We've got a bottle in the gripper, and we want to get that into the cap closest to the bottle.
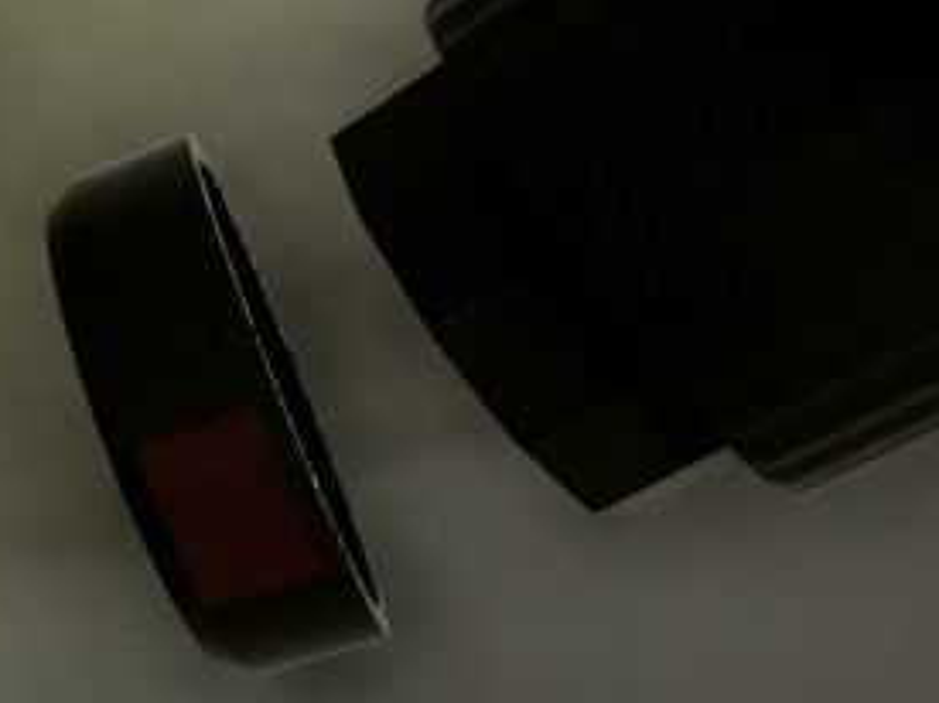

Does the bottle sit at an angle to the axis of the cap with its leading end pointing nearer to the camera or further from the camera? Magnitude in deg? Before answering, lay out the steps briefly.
If it were straight, the bottle would be seen about 94° from end-on
It's seen about 79° from end-on
Its rear end leans 94 - 79 = 15° nearer to the camera, so its leading end points further from the camera
Final answer: 15 degrees further

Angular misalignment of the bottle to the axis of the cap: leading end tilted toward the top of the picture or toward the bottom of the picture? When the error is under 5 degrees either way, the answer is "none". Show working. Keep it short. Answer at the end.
Leading end at (475,308)
30 mm back along its center line: (877,69)
If it were straight, that would be at (907,159)
The difference has a component of 92.0 px toward the top of the picture
At about 14.99 px/mm, that's 92.0 / 14.99 = 6.1 mm
Its rear end leans asin(6.1 / 30) = 12° that way, so its leading end points toward the bottom of the picture
Final answer: Down

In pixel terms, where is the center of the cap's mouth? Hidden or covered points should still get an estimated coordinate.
(287,375)

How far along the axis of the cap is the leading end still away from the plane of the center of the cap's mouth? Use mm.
14.8 mm

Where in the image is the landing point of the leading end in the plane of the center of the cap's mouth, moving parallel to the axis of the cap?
(286,373)
